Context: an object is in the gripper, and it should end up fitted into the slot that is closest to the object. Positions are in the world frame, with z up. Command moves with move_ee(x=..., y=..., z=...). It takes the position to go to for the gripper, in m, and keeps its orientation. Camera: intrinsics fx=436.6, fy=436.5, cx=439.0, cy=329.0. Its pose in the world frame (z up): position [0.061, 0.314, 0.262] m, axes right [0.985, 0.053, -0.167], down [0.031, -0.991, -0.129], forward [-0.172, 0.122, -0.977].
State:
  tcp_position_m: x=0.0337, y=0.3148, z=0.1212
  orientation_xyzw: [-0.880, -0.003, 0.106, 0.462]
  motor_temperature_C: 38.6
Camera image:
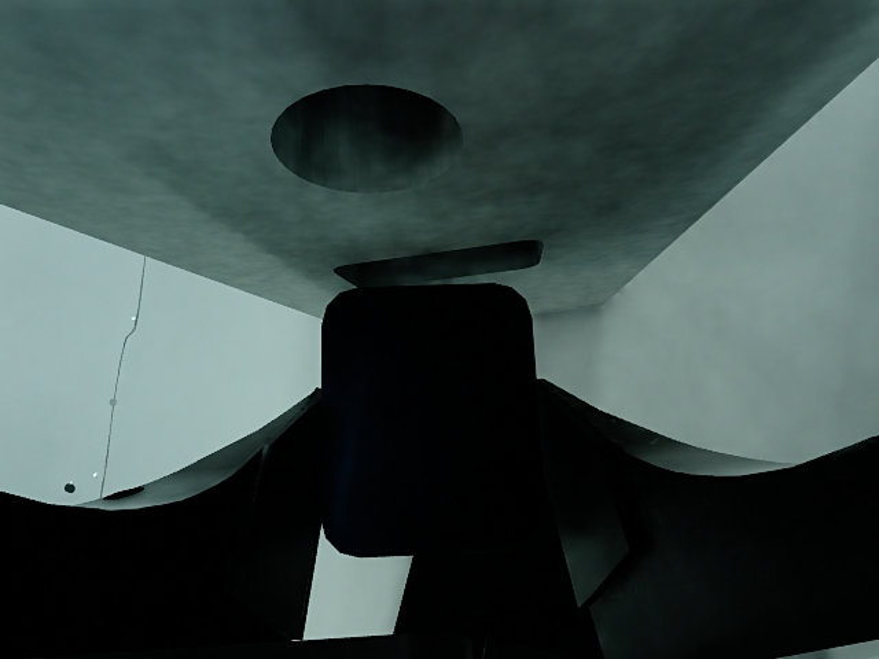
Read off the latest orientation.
[-0.880, -0.003, 0.106, 0.462]
